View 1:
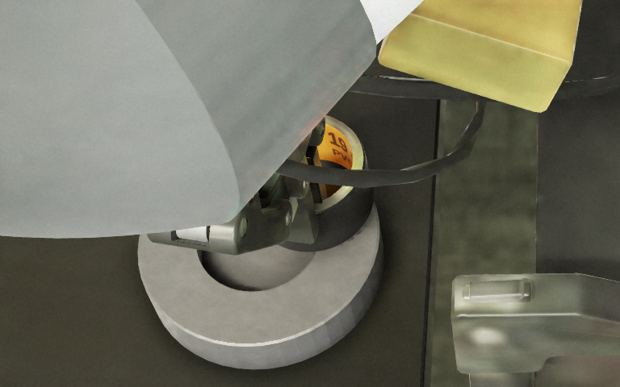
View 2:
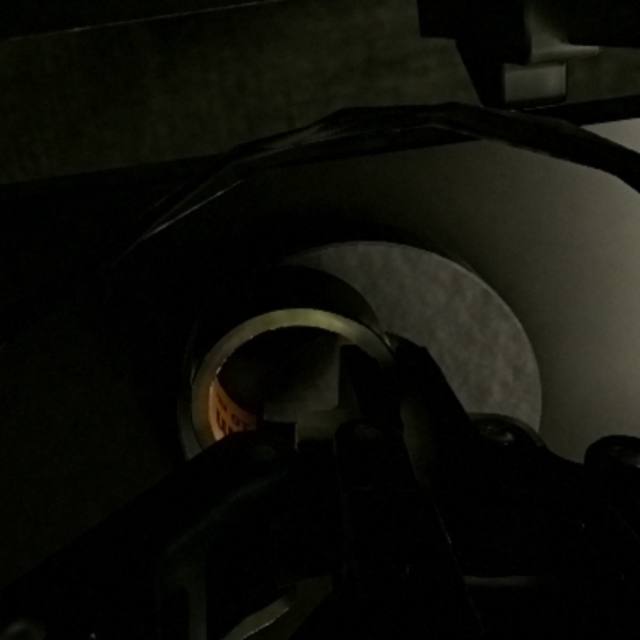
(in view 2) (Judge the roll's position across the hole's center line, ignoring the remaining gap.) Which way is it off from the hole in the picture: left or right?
Left
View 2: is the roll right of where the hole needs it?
no
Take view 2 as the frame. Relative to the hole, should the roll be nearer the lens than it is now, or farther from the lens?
Farther
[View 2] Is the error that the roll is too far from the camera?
No
